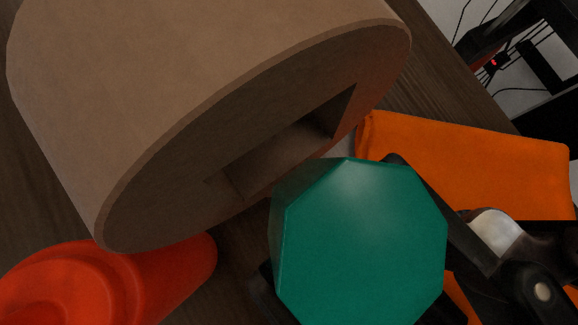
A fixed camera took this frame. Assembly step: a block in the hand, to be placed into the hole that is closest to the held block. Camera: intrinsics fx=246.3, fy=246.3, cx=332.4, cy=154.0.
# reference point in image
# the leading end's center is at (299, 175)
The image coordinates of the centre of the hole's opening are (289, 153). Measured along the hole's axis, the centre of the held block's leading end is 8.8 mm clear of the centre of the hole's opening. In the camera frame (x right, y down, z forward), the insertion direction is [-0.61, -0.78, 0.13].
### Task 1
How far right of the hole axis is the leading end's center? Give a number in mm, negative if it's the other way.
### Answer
-1.6

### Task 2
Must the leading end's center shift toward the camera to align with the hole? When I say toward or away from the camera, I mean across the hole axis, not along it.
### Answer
no

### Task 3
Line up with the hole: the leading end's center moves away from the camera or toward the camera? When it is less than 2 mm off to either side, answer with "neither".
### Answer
away

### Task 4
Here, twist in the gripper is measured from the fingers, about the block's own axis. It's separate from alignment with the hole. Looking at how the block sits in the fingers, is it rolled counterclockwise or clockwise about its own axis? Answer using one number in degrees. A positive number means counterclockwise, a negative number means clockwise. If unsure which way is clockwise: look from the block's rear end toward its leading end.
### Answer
0.2

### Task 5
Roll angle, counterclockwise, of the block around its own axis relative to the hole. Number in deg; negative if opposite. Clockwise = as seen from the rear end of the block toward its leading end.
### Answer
1.8

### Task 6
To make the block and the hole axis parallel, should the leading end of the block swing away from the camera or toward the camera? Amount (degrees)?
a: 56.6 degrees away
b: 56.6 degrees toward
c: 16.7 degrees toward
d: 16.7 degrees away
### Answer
d

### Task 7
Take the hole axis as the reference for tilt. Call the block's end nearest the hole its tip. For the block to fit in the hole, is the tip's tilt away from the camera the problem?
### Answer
No

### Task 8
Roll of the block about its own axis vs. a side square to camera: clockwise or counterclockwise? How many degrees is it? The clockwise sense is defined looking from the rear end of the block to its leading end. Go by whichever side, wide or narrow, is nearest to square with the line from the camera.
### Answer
5.4 degrees clockwise

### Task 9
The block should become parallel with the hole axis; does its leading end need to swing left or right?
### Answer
right

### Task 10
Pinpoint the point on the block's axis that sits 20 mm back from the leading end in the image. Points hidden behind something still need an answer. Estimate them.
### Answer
(343, 230)

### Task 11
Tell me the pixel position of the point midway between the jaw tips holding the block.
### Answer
(323, 209)

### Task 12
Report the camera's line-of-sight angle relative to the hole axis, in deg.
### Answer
76.4

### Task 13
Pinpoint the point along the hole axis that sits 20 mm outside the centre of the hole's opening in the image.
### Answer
(329, 205)

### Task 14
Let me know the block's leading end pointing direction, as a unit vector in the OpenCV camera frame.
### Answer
[-0.60, -0.79, -0.16]

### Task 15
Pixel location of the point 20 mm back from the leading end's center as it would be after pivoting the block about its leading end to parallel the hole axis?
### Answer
(345, 237)

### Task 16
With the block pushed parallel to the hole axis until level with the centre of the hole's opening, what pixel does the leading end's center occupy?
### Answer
(280, 150)

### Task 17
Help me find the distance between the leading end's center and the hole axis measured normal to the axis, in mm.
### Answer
9.3
